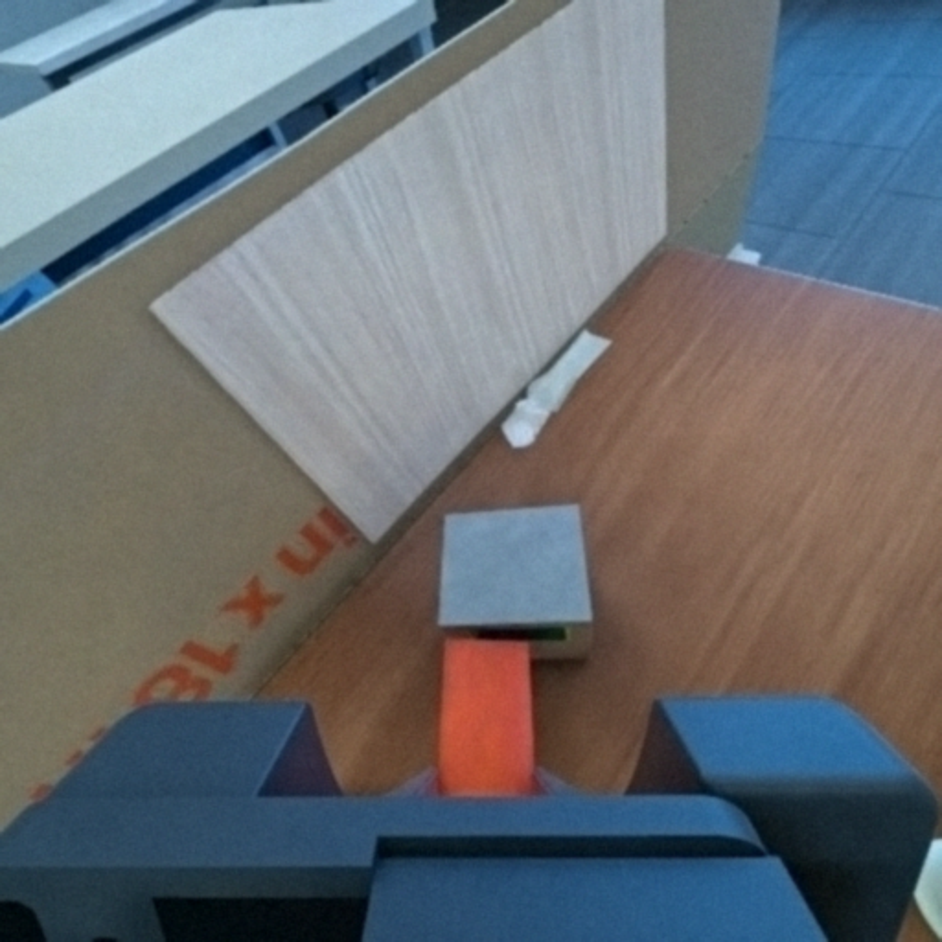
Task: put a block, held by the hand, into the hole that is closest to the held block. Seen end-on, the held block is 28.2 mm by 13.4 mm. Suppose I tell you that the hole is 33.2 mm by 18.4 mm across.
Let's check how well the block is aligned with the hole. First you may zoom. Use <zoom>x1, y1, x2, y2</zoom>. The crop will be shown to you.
<zoom>320, 530, 650, 860</zoom>
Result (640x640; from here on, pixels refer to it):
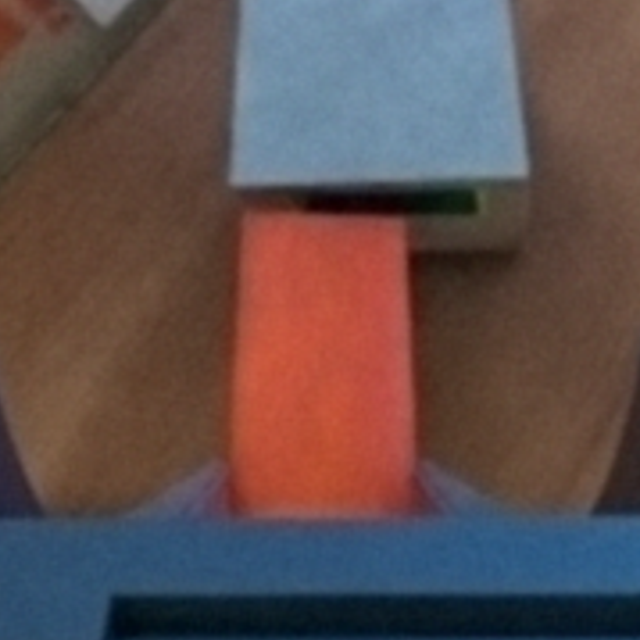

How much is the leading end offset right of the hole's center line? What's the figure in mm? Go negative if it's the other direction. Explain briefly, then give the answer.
Leading end at (322,222), hole at (385,204)
Gap along the axis ≈ 3.8 mm
Pushed straight in, it lands at (322,200)
Its miss has a component of 62.9 px left
Scale that way ≈ 5.49 px/mm
Offset = 62.9 / 5.49 = 11.5 mm
Answer: -11.5

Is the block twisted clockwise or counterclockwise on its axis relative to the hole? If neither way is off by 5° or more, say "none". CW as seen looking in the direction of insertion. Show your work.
Across its leading end, its midline runs from (244,220) to (401,224)
Matched to the hole, that would run from (246,224) to (401,220)
So it's rolled about 13° clockwise
Answer: Clockwise

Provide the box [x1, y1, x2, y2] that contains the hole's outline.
[286, 189, 479, 218]

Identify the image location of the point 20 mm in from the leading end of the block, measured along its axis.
(322,347)

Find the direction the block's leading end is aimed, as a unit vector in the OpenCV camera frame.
[0.02, -0.83, 0.55]

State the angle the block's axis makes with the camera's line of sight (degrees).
77°

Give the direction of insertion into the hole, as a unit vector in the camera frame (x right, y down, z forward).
[0.02, -0.84, 0.54]

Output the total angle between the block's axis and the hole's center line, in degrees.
1°
